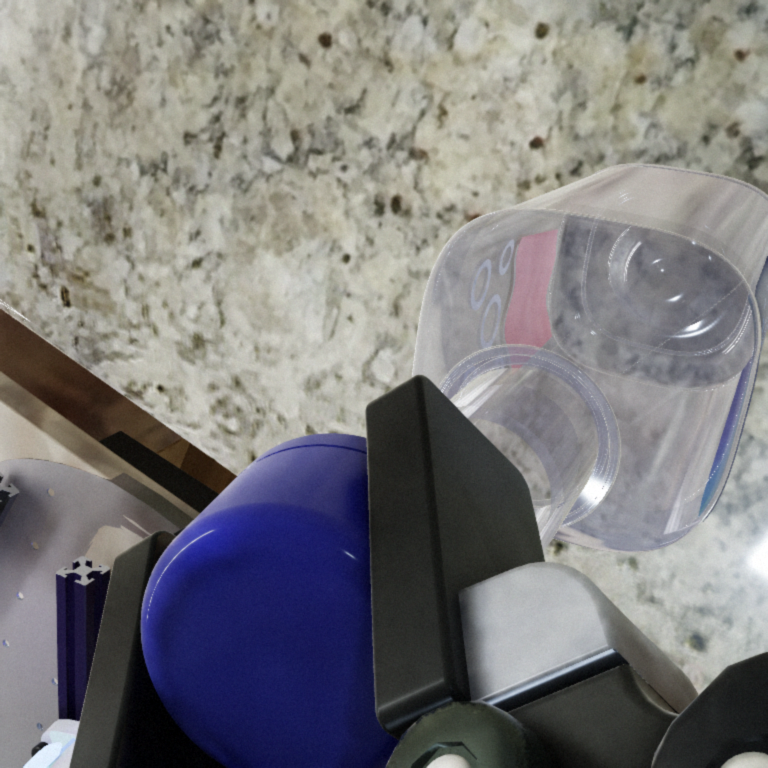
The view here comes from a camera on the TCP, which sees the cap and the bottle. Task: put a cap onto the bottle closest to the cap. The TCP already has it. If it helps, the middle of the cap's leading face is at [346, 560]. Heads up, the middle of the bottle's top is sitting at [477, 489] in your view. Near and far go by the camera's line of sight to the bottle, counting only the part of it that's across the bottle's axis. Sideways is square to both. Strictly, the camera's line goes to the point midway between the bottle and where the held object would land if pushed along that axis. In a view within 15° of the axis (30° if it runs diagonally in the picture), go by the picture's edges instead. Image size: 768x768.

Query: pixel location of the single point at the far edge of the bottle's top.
[427, 541]
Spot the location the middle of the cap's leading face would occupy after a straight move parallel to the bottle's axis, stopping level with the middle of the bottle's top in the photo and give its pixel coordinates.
[448, 459]
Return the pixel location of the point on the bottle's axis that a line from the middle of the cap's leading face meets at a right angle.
[382, 598]
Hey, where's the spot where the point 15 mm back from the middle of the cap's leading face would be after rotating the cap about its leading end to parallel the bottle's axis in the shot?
[278, 627]
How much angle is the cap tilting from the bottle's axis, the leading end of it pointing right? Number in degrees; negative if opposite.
-7.3
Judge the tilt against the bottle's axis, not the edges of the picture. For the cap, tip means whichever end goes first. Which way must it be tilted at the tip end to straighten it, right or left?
right
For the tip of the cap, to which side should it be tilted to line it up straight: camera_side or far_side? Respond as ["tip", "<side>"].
["tip", "camera_side"]
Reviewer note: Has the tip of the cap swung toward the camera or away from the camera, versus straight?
The tip has swung 7.6° away from the camera.
